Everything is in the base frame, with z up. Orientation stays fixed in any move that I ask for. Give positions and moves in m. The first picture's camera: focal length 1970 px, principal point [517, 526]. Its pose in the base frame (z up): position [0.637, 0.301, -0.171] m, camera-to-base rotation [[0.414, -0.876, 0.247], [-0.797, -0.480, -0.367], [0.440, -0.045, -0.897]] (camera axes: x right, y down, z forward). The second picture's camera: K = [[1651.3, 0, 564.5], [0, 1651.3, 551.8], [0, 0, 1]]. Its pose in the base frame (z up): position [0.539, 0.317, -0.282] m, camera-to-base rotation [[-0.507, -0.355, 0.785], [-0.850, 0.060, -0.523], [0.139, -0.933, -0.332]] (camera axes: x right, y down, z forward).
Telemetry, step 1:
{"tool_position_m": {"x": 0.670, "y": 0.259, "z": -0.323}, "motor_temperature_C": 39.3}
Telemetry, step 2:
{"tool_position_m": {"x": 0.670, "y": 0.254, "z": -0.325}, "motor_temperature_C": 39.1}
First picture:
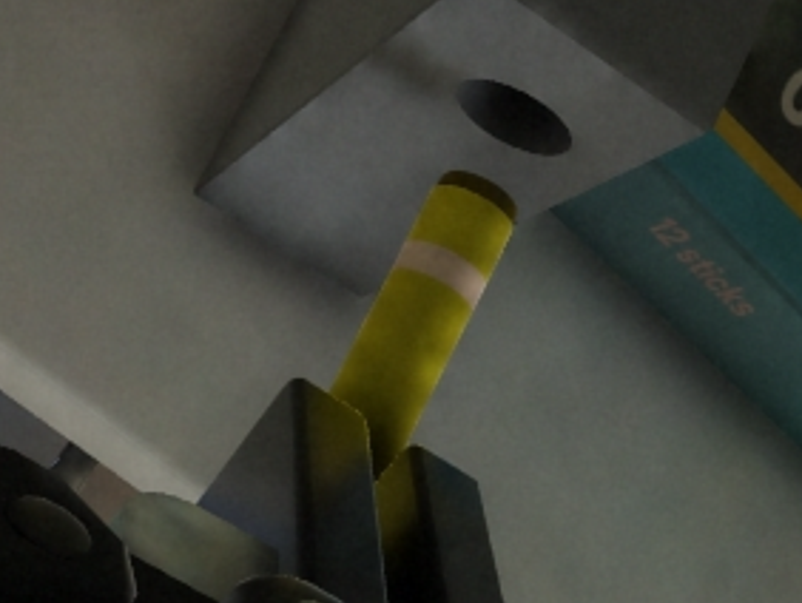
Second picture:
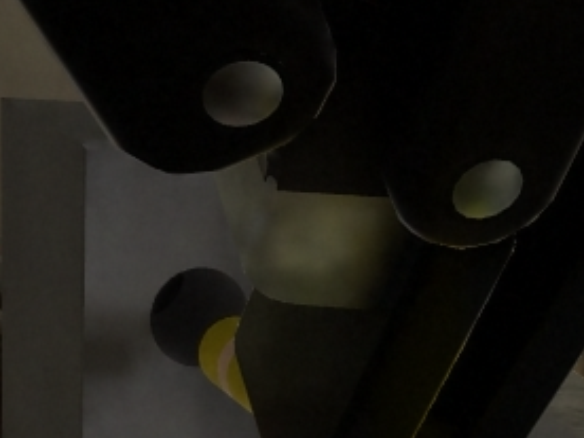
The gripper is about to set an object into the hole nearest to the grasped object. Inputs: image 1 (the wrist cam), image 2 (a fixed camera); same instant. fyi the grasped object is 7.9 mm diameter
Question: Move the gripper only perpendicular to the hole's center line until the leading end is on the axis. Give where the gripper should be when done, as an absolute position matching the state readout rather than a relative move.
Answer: {"x": 0.670, "y": 0.255, "z": -0.323}

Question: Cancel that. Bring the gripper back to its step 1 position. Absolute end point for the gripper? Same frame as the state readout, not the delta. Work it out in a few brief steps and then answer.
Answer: Now at {"x": 0.670, "y": 0.254, "z": -0.325}
Move by {"x": 0.000, "y": 0.005, "z": 0.002}
x: 0.670 + 0.000 = 0.670
y: 0.254 + 0.005 = 0.259
z: -0.325 + 0.002 = -0.323
=> {"x": 0.670, "y": 0.259, "z": -0.323}
